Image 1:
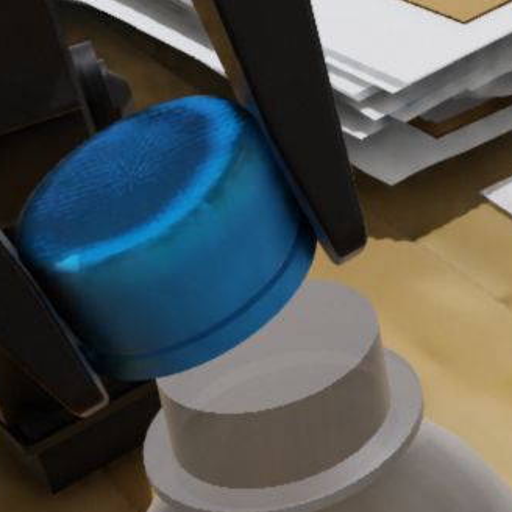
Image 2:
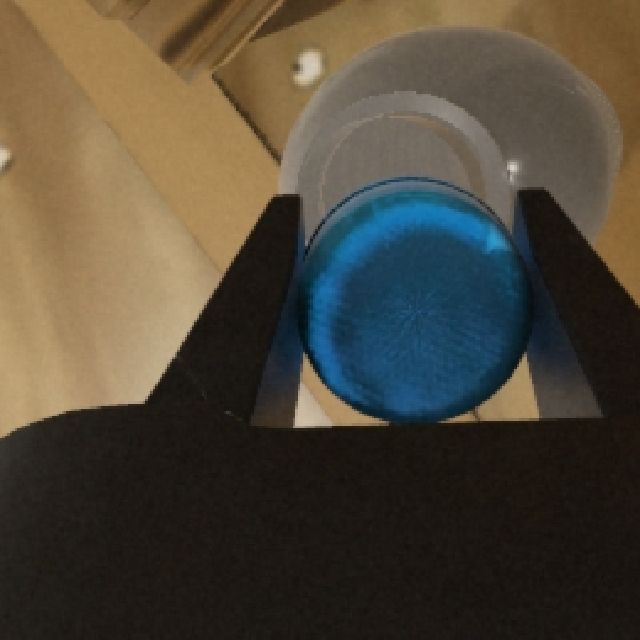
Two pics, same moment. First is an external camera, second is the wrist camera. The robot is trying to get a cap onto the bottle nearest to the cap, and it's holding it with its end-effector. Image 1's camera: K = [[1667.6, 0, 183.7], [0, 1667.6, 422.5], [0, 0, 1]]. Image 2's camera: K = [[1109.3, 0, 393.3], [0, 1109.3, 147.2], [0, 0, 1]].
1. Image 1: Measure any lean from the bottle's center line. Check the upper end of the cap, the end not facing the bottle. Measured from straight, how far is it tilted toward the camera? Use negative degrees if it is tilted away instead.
3°
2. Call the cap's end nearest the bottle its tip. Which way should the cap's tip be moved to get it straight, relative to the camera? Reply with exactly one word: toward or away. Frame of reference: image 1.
toward
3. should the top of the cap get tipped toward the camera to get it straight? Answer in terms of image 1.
no
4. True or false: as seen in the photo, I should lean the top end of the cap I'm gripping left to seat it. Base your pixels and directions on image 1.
False
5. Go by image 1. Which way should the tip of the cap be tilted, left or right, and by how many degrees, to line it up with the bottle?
Left, 12 degrees
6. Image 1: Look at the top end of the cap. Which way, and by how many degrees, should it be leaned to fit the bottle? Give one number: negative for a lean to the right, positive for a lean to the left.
-12°
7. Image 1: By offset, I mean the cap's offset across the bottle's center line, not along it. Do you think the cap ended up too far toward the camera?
No
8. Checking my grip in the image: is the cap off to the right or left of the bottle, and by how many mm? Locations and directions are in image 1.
Left, 6 mm
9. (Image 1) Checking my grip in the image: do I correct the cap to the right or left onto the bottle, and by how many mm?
Right, 6 mm
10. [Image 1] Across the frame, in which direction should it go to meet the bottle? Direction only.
right
